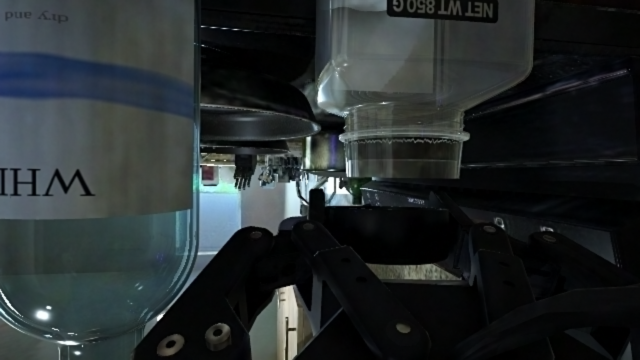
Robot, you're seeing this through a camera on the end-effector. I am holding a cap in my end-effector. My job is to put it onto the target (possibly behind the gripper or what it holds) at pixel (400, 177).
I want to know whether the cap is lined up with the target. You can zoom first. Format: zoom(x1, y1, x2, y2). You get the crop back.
zoom(200, 80, 470, 350)
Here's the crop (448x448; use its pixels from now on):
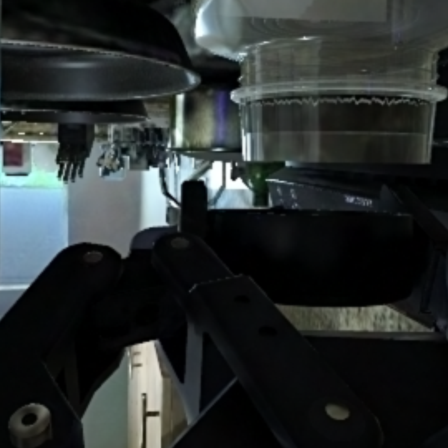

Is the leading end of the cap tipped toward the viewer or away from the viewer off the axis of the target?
away

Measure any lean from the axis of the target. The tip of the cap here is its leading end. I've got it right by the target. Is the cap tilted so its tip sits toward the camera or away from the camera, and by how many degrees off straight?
Tip away from the camera, 4°
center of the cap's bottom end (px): x=304, y=211
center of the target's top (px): x=332, y=161
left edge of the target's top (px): x=242, y=159
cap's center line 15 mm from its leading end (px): x=304, y=267
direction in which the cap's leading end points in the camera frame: [0.02, -1.00, 0.05]
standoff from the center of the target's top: 14 mm
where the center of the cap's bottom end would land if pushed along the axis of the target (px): x=305, y=161
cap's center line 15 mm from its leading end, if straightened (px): x=303, y=266
